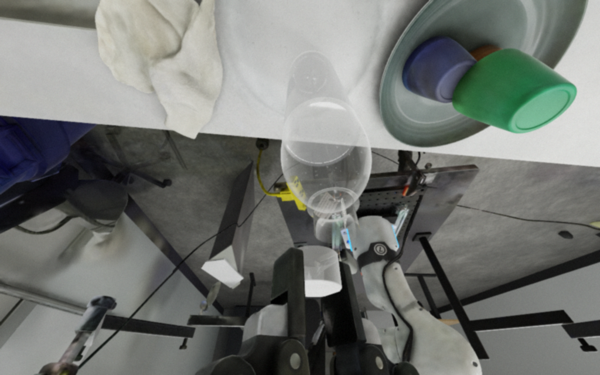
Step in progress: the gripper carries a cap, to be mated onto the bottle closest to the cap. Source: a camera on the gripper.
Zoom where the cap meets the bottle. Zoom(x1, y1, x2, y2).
zoom(200, 170, 390, 360)
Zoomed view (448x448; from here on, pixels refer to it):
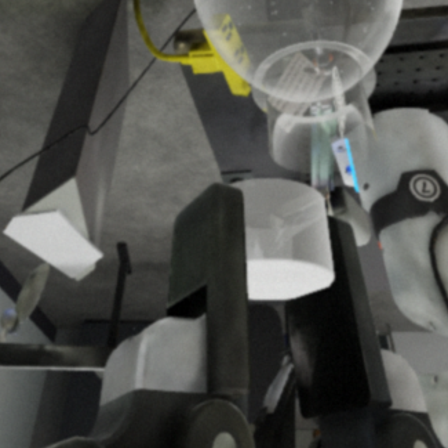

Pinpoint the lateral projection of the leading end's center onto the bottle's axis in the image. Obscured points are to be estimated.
(327, 174)

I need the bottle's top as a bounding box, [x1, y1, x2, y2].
[252, 48, 376, 123]

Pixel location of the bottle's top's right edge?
(376, 83)

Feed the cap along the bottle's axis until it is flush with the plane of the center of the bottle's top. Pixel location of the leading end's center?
(261, 124)

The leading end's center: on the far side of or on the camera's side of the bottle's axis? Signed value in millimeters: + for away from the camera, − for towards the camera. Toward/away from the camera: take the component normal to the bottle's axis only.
+14.2

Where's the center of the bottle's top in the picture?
(313, 89)

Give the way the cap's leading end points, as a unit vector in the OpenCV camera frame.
[0.02, -0.72, 0.70]

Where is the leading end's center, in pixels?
(266, 205)

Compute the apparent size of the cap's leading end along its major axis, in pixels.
116 px

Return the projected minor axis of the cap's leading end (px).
51 px

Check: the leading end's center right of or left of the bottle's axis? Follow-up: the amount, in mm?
Left, 15.5 mm

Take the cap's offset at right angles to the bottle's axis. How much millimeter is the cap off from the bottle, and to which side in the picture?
15.5 mm to the left

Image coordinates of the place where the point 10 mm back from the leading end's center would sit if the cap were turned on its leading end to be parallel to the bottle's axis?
(268, 246)

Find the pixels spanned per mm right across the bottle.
3.8

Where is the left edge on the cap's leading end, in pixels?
(209, 208)

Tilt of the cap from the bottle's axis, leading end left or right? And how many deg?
Right, 1.6°

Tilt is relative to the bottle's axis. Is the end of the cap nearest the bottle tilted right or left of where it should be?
right

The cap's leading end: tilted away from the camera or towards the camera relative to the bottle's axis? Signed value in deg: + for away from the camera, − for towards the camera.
+0.7

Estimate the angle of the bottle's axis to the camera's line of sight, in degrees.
53.1°
